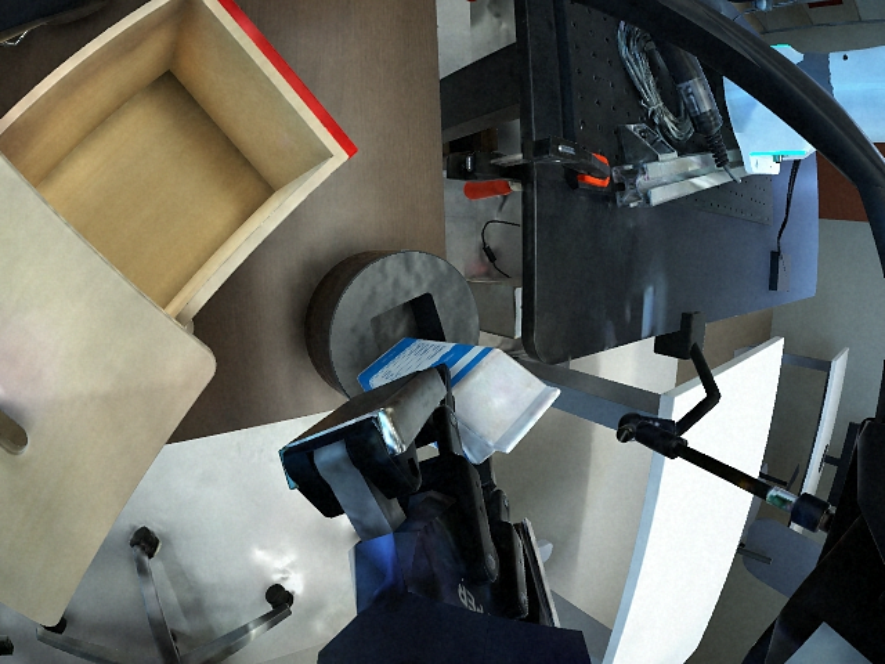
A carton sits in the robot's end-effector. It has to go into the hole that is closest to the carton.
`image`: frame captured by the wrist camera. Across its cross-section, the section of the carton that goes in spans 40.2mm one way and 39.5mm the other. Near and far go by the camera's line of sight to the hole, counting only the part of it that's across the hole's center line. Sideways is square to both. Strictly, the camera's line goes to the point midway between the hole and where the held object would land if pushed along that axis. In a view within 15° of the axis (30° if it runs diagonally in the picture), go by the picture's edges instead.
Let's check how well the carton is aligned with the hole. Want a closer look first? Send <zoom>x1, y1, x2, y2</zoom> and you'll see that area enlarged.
<zoom>230, 230, 580, 580</zoom>
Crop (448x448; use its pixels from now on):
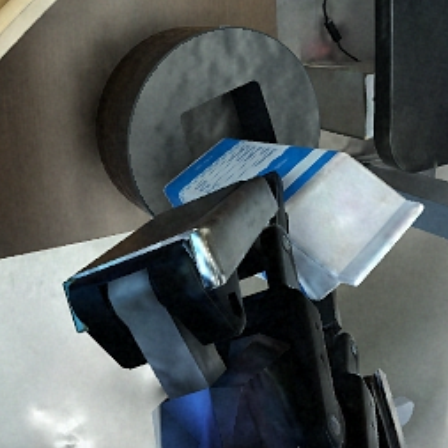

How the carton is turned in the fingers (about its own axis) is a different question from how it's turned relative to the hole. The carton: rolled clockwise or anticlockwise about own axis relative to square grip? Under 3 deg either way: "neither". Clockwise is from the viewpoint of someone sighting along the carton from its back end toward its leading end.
neither

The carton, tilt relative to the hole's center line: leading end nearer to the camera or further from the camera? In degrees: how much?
1 deg nearer

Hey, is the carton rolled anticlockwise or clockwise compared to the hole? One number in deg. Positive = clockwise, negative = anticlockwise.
-10

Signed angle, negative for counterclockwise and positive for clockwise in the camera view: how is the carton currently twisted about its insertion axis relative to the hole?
-10°
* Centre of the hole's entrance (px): (233, 138)
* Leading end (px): (213, 195)
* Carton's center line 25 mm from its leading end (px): (245, 203)
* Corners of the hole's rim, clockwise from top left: (177, 115), (258, 77), (282, 159), (207, 200)
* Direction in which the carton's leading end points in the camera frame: [-0.60, -0.05, 0.80]
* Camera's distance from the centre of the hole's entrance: 26.9 cm
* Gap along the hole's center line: 4 mm
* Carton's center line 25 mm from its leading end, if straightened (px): (242, 209)
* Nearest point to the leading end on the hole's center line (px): (237, 140)
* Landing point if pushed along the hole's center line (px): (209, 192)
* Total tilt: 6 deg
